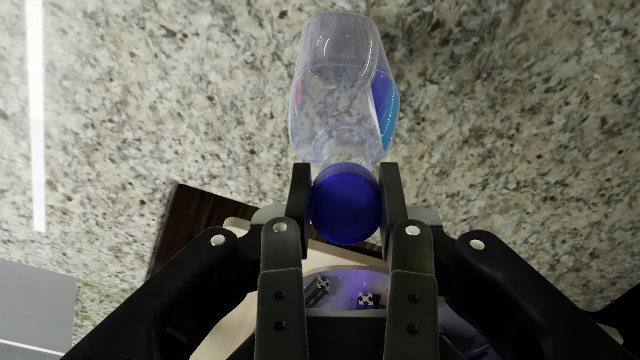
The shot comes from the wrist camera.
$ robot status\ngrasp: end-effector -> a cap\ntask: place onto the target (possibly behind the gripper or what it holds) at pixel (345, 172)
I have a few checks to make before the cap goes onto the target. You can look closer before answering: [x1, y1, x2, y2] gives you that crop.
[250, 110, 420, 280]
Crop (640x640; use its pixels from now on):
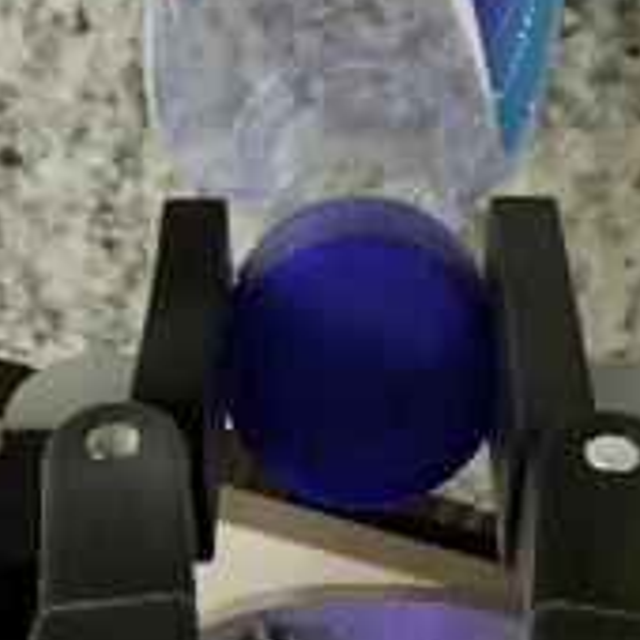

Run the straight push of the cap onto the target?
Not yet. Tilt the cap's back end 23° away from the viewer, pivoting on its leading end. Then slide it straight on.
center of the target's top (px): (359, 235)
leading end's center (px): (359, 323)
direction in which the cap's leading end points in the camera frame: [0.05, -0.24, 0.97]
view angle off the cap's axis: 16°
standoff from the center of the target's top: 17 mm
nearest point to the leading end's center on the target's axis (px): (362, 322)
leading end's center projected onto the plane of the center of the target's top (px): (356, 236)
